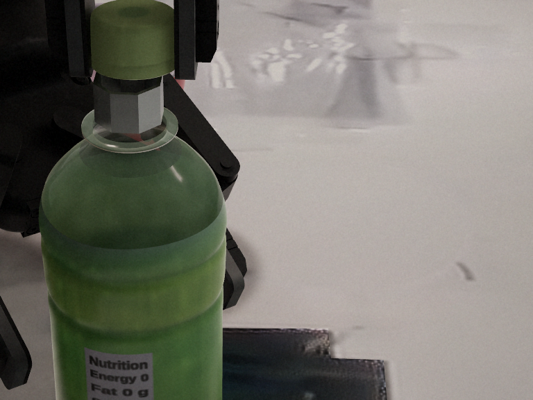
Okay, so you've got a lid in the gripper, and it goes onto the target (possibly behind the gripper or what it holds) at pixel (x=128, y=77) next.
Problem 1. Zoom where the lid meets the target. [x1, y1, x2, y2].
[50, 0, 210, 160]
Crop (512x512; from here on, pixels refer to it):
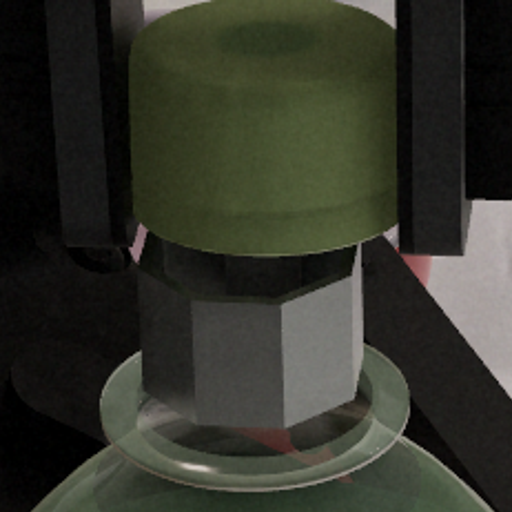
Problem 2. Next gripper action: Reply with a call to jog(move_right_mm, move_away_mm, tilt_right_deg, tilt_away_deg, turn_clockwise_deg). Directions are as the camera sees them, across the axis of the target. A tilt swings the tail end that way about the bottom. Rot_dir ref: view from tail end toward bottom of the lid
jog(-2.4, -5.8, 0, -6, 0)
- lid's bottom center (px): (271, 201)
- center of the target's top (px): (249, 249)
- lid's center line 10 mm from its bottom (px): (269, 112)
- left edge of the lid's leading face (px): (131, 204)
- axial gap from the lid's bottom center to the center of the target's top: 2.4 mm
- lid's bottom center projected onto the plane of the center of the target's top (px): (271, 222)
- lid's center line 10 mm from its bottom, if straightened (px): (268, 116)
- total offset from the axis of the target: 6.3 mm
